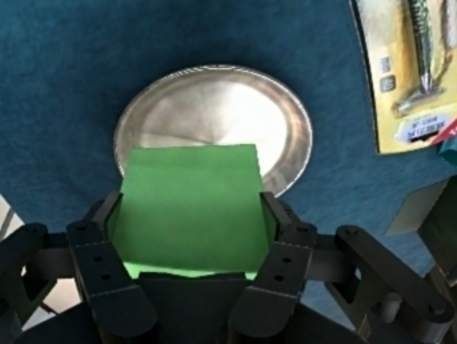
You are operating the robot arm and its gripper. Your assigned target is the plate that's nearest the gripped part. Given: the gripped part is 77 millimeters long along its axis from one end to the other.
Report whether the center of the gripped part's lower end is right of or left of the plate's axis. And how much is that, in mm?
14.8 mm left

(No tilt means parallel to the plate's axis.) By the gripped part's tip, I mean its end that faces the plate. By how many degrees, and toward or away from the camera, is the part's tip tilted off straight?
2.9 degrees, away from the camera.

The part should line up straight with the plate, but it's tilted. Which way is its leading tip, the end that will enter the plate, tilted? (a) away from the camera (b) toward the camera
a

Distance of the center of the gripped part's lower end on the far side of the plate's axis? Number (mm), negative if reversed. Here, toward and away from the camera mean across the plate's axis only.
-4.2

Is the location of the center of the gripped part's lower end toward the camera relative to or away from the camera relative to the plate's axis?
toward

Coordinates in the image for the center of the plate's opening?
[214, 157]

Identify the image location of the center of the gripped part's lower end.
[193, 183]

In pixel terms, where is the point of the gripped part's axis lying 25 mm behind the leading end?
[194, 215]

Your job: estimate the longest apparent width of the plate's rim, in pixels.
190

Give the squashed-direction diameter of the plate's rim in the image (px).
142

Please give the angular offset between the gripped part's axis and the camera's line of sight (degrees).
45.2

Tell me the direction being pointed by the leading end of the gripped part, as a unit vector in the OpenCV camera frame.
[0.02, -0.54, 0.84]

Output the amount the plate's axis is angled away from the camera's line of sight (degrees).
43.6

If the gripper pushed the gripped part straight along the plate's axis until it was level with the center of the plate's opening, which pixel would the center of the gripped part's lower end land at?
[192, 154]

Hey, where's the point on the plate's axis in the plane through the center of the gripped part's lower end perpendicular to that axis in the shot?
[217, 186]
